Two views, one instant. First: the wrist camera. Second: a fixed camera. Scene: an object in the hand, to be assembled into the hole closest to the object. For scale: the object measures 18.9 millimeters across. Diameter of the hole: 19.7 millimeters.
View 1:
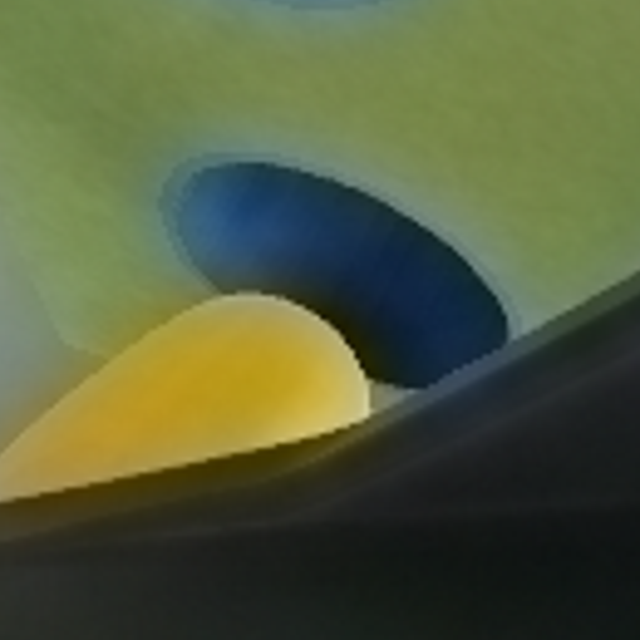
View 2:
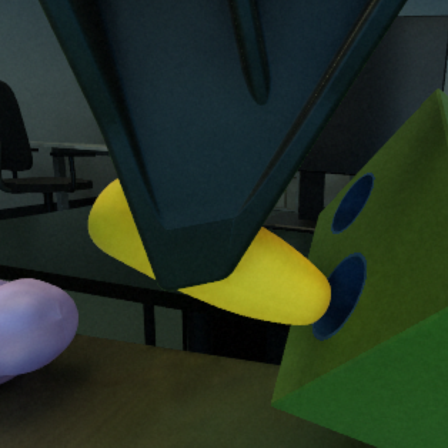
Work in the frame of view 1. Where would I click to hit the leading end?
[310, 329]

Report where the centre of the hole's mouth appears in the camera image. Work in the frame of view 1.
[339, 282]

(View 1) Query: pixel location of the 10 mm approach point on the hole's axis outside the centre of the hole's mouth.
[256, 435]

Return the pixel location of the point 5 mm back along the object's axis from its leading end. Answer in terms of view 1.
[260, 397]

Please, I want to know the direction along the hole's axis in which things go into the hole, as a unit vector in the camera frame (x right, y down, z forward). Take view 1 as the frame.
[0.46, -0.68, 0.57]

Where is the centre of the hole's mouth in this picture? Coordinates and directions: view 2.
[337, 294]

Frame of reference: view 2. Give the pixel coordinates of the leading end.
[326, 306]

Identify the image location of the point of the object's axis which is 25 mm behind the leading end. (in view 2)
[222, 257]

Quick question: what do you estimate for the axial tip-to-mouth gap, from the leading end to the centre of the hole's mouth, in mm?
2

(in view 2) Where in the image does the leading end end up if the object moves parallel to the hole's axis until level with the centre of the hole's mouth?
[332, 309]

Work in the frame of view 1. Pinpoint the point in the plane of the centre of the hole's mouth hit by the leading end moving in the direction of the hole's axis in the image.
[322, 307]

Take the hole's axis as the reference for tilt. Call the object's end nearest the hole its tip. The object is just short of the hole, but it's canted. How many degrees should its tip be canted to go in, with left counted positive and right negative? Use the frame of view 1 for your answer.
+7°

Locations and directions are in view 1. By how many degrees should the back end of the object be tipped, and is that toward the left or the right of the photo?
7°, toward the right.

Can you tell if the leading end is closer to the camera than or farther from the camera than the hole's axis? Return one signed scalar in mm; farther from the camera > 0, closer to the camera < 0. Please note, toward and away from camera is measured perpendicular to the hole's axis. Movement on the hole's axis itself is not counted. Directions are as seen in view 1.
4

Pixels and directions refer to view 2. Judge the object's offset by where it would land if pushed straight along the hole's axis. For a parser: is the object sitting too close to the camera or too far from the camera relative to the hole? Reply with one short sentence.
It is too close to the camera.

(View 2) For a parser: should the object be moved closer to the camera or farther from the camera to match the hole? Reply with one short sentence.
It should be moved farther from the camera.
